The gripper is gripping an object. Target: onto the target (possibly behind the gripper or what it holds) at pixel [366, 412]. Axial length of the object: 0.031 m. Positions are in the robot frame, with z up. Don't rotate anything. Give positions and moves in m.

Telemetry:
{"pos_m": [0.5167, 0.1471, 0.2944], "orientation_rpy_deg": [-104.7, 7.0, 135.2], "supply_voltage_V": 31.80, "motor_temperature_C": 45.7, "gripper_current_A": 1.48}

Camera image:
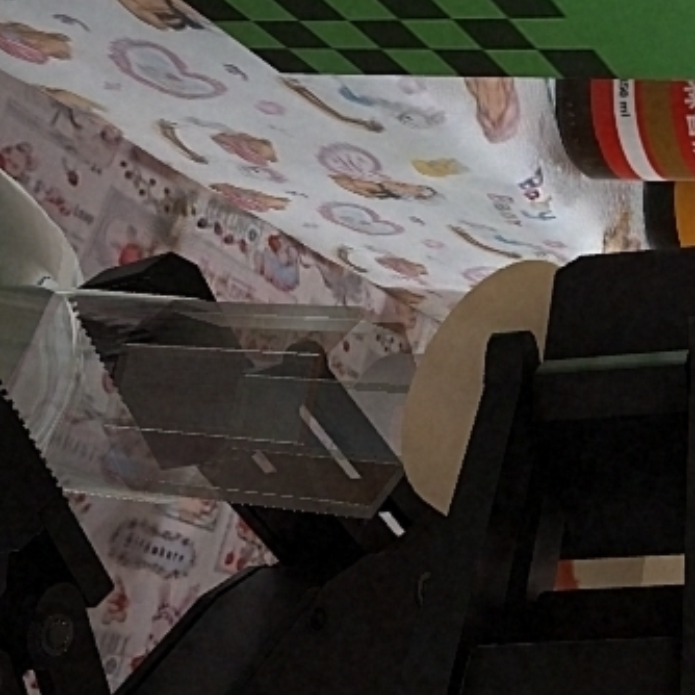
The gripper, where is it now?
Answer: [0.5167, 0.1471, 0.2944]
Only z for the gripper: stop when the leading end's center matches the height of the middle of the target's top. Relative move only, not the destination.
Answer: [0.0000, 0.0000, -0.0153]
